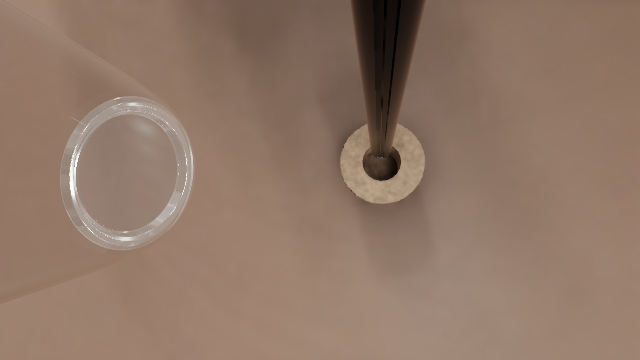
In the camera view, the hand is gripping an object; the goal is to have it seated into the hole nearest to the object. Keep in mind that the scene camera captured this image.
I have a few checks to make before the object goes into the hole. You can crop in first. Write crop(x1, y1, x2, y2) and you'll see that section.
crop(330, 80, 450, 200)
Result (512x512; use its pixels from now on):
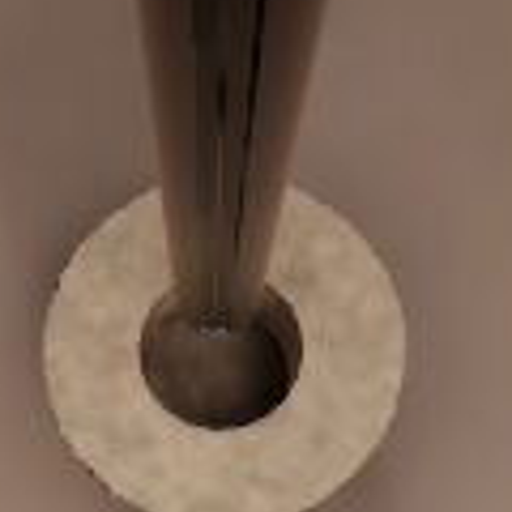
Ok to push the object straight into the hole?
Not yet. Shift the object 4 mm down in the image. Then guide it straight in.
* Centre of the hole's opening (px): (219, 349)
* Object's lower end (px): (217, 294)
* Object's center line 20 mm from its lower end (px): (220, 225)
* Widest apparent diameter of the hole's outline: 164 px
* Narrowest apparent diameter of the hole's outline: 159 px
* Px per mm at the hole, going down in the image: 14.6
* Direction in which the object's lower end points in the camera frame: [0.19, 0.08, 0.98]
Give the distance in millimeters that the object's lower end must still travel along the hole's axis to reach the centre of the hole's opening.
Unclear from nearly end-on: roughly 0 to 5 mm. A look from the side would help.
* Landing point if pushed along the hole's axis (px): (217, 297)
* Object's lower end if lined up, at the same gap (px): (220, 347)
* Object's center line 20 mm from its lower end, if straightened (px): (220, 230)
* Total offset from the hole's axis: 4 mm
